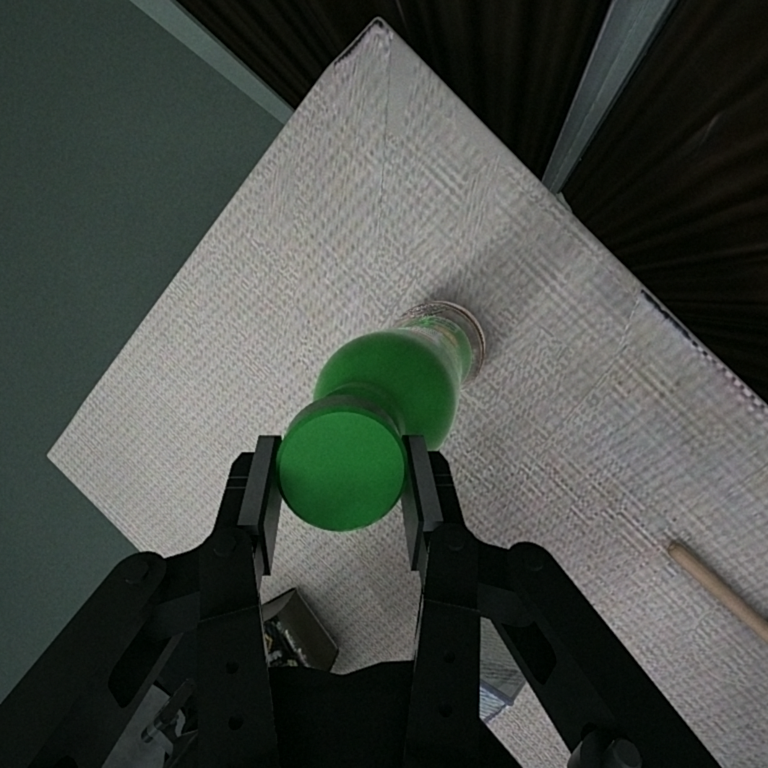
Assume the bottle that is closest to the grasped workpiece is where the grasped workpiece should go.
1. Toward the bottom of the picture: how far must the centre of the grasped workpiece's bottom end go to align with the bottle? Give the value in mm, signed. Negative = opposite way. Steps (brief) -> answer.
Leading end at [342, 452], bottle at [351, 435]
Gap along the axis ≈ 10.1 mm
Pushed straight on, it lands at [351, 443]
Its miss has a component of 8.1 px toward the bottom of the picture
Scale that way ≈ 2.7 px/mm
Offset = 8.1 / 2.7 = 3.0 mm
=> -3.0

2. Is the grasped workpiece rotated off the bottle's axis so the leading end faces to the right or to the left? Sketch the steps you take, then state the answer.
Leading end at [342, 452]
10 mm back along its center line: [342, 463]
If it were straight, that would be at [332, 463]
The difference has a component of 9.5 px to the right
At about 3.04 px/mm, that's 9.5 / 3.04 = 3.1 mm
Its tail end leans asin(3.1 / 10) = 18° that way, so its leading end points to the left
=> left
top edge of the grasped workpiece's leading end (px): [341, 394]
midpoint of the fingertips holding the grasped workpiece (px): [342, 466]
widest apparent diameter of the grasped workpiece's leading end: 120 px
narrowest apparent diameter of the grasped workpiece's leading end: 113 px
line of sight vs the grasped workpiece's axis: 19 degrees
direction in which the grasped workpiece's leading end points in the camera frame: [-0.09, -0.19, 0.98]
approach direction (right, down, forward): [0.22, -0.19, 0.96]
